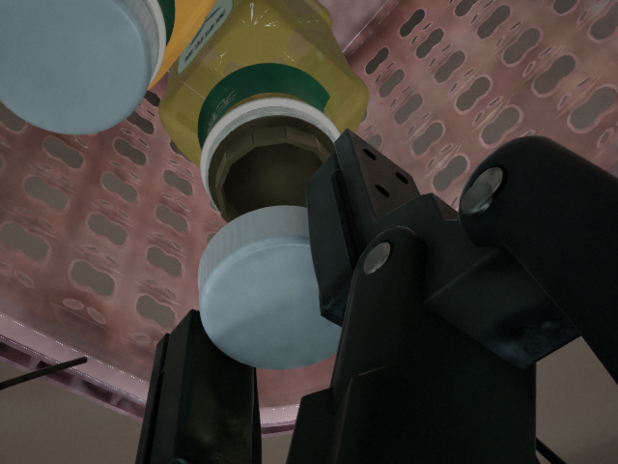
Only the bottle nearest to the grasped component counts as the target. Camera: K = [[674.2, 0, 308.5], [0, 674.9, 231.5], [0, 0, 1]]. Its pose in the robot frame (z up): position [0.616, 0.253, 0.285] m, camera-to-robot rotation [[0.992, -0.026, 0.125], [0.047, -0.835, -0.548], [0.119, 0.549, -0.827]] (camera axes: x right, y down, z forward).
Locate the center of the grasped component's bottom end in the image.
(281, 275)
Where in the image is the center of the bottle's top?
(278, 194)
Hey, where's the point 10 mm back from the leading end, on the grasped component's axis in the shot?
(284, 302)
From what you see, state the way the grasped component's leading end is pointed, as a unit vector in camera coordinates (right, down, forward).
[-0.11, -0.55, 0.83]
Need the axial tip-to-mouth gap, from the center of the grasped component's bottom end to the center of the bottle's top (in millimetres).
29.2 mm
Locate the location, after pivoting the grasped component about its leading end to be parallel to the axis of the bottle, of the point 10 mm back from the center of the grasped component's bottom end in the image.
(285, 302)
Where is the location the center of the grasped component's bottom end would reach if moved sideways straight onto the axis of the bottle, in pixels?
(288, 258)
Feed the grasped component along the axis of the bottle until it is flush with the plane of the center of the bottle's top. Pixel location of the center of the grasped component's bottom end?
(272, 210)
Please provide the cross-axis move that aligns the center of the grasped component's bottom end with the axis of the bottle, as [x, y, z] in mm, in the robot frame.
[1.6, 4.9, 0.0]
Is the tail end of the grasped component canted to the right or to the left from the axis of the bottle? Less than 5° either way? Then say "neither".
neither
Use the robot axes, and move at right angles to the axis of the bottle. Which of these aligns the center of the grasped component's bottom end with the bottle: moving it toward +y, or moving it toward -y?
+y
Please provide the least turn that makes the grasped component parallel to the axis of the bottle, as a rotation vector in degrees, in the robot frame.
[0, 0, 0]
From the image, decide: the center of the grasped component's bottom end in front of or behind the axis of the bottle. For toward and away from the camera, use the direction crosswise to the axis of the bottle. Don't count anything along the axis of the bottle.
behind
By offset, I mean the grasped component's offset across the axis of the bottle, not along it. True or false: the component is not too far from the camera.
False
